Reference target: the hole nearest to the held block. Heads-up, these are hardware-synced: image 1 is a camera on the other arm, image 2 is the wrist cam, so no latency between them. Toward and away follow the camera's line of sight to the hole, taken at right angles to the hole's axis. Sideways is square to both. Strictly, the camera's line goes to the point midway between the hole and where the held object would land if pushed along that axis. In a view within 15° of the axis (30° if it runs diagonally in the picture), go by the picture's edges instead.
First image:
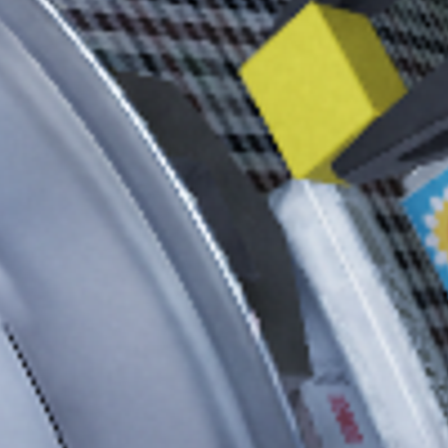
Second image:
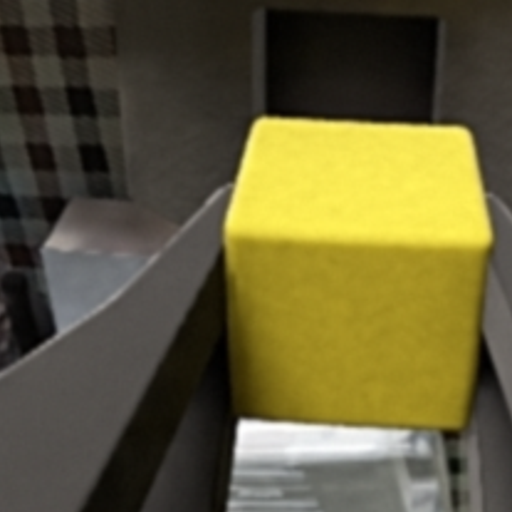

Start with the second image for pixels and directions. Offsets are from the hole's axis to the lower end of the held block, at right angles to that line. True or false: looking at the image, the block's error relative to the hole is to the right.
True
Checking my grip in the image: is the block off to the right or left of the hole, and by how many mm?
Right, 3.2 mm
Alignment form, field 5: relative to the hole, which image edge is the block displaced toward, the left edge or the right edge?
Right edge
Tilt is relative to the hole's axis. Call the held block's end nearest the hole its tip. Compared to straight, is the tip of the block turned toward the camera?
No
